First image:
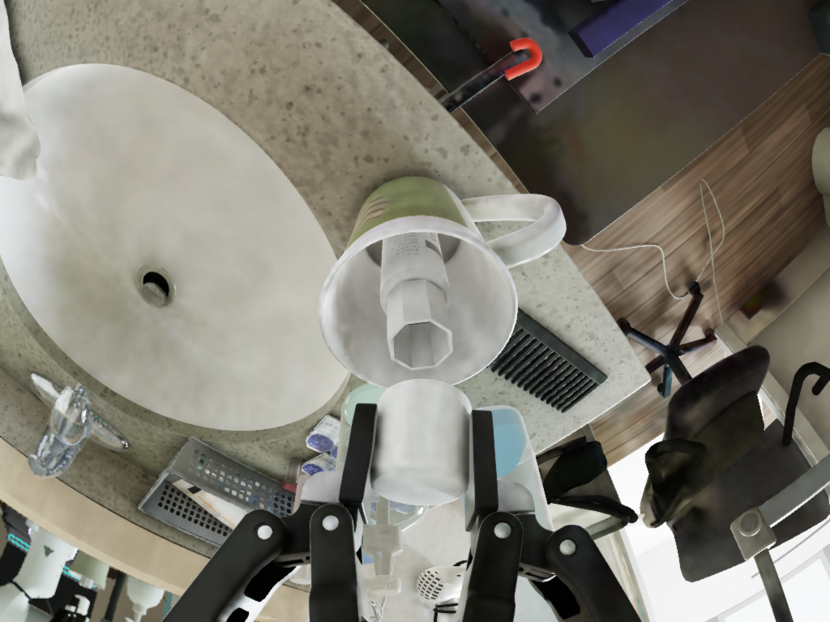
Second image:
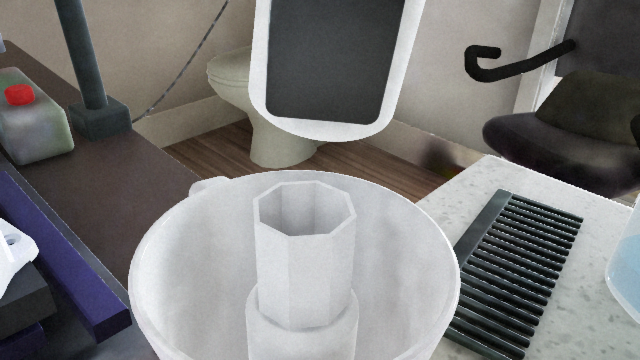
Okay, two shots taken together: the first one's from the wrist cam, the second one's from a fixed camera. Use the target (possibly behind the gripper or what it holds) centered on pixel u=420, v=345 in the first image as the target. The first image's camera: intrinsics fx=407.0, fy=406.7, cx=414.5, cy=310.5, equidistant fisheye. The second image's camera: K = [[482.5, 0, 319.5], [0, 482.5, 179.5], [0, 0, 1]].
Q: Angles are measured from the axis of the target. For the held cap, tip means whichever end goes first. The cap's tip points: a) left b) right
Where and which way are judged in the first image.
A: b

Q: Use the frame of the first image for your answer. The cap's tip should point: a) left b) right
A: a

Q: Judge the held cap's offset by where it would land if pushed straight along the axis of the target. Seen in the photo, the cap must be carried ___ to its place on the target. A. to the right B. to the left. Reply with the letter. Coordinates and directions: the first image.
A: A

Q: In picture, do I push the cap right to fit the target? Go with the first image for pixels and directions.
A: Yes

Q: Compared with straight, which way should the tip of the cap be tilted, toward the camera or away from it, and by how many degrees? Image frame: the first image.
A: Away from the camera, 6.3°

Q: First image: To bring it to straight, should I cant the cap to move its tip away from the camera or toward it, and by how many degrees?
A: Tip away from the camera, 6.3°

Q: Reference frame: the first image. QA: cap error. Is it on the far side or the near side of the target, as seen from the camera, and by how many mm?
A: Far side, 3.8 mm
